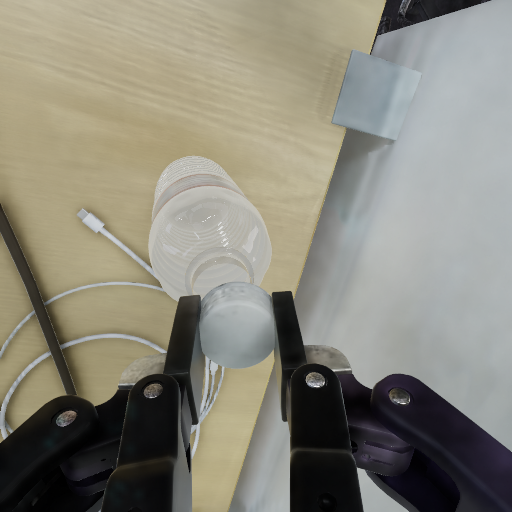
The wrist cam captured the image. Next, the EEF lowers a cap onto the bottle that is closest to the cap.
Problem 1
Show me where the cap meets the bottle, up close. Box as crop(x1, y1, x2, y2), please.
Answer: crop(140, 210, 310, 380)
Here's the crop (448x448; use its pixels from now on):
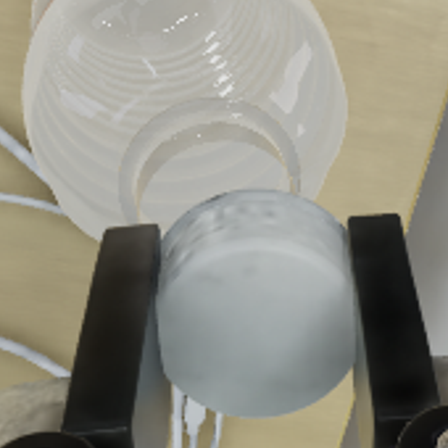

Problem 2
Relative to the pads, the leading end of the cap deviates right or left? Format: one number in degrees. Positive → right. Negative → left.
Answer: -1

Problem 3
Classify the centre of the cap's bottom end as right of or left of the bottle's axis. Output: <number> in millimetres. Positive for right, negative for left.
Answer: 2

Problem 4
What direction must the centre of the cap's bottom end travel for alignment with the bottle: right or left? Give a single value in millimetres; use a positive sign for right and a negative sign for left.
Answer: -2

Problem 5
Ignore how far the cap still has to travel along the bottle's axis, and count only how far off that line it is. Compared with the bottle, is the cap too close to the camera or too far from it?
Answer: Too close

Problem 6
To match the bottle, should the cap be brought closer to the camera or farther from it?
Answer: Farther

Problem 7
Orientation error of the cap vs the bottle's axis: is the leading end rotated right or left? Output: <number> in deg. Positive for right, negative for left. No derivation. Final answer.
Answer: 9

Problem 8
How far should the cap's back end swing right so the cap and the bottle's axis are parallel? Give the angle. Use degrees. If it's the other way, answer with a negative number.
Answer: 9

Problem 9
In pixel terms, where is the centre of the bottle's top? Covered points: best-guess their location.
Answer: (213, 193)

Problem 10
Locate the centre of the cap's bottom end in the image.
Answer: (257, 283)

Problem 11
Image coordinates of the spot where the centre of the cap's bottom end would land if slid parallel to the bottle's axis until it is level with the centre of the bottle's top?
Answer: (224, 183)

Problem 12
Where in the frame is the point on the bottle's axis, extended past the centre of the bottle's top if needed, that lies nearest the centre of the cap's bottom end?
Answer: (243, 296)

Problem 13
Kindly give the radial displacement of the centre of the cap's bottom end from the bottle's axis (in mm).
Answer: 3 mm
